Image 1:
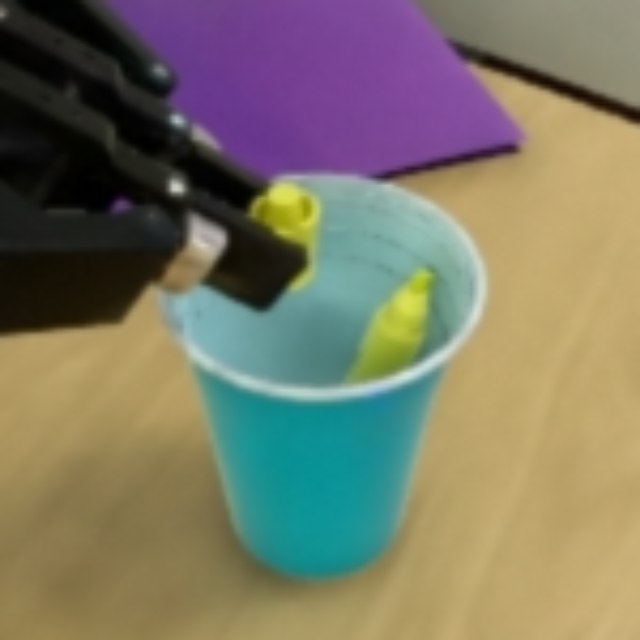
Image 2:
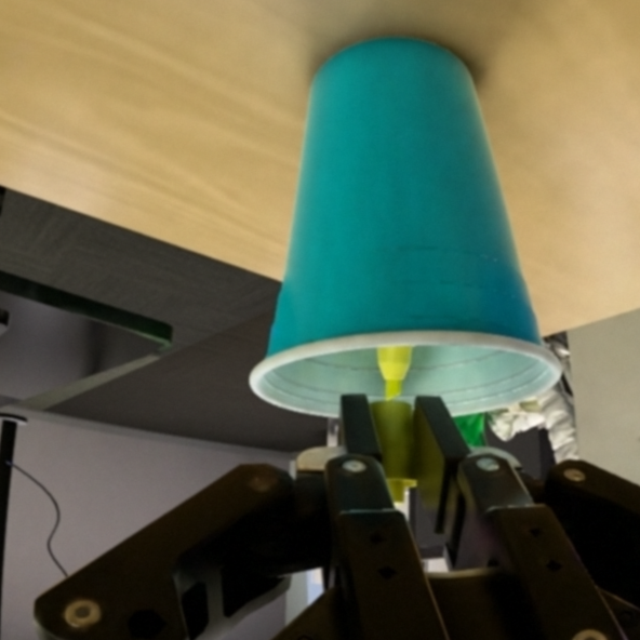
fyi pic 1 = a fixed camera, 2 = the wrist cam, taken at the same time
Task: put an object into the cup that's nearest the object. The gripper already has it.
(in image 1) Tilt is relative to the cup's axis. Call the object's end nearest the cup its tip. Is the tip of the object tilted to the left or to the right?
The tip is tilted to the right.
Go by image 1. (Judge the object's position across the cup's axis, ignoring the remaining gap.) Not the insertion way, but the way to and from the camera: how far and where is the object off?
9.1 mm too close to the camera
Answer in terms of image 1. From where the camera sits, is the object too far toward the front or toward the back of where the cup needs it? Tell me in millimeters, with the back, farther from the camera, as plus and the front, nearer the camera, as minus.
-9.1 mm
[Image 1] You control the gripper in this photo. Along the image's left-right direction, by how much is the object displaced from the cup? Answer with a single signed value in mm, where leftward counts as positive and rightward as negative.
+9.4 mm
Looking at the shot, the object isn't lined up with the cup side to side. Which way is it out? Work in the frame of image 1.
Left
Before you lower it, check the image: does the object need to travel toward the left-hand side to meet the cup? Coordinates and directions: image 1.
No
